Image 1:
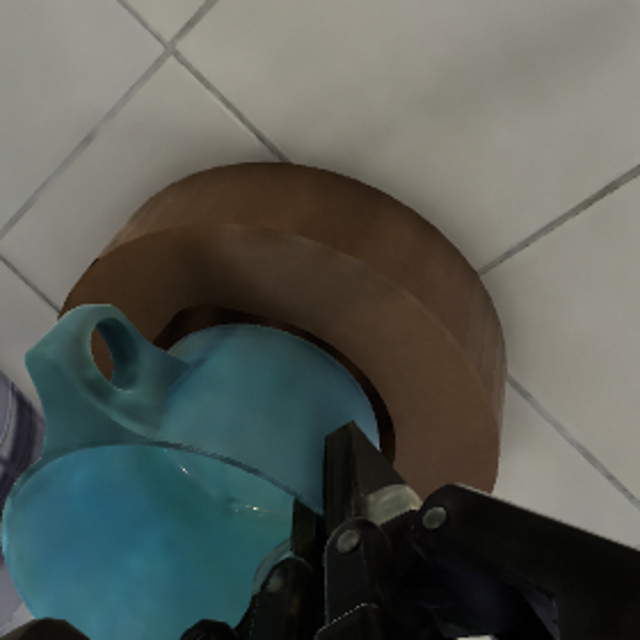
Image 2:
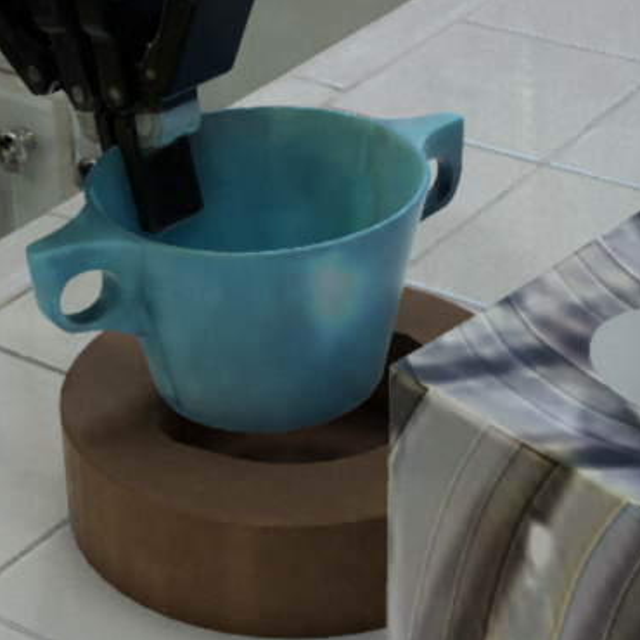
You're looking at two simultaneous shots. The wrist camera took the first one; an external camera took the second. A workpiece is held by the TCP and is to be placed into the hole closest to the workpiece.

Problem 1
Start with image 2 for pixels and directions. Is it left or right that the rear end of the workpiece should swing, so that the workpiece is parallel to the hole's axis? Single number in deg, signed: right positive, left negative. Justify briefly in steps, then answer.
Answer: Leading end at (268, 375)
50 mm back along its center line: (260, 224)
If it were straight, that would be at (263, 225)
The difference has a component of 2.6 px left
At about 3.5 px/mm, that's 2.6 / 3.5 = 0.7 mm
Its rear end leans asin(0.7 / 50) = 1° that way, so its leading end points right
Answer: 1
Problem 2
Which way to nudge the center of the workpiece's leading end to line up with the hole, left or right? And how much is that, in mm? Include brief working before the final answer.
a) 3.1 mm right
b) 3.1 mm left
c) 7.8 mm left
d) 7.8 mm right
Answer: Leading end at (268, 375), hole at (295, 386)
Gap along the axis ≈ 3.0 mm
Pushed straight in, it lands at (268, 384)
Its miss has a component of 26.5 px left
Scale that way ≈ 3.38 px/mm
Offset = 26.5 / 3.38 = 7.8 mm
Answer: d
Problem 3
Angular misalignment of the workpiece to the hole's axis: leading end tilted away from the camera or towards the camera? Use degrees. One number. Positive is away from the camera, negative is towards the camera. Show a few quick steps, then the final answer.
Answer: If it were straight, the workpiece would be seen about 58° from end-on
It's seen about 59° from end-on
Its rear end leans 59 - 58 = 1° away from the camera, so its leading end points towards the camera
Answer: -1
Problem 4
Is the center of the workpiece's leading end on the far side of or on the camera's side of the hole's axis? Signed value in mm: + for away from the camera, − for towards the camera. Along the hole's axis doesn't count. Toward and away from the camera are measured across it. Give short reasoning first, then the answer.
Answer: Image 2: leading end at (268, 375), hole at (295, 386)
Image 1: leading end at (264, 414), hole at (259, 425)
Let g be the gap along the axis, d the offset away from image 2's camera, and s the offset to the right in image 2
s ≈ -7.9 mm
In image 2 it looks 3.4 mm out along the axis: 0.85 g + 0.53 d = 3.4
In image 1 it looks 0.1 mm across the axis (right is positive): 0.98 d + 0.19 s = 0.1
Solving: g = 3.0 mm, d = 1.6 mm
Answer: 1.6
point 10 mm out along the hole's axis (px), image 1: (249, 448)
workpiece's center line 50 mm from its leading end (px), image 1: (209, 548)
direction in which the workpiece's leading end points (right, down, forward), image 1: [0.29, -0.46, 0.84]
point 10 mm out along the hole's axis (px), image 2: (294, 357)
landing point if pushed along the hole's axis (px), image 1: (266, 407)
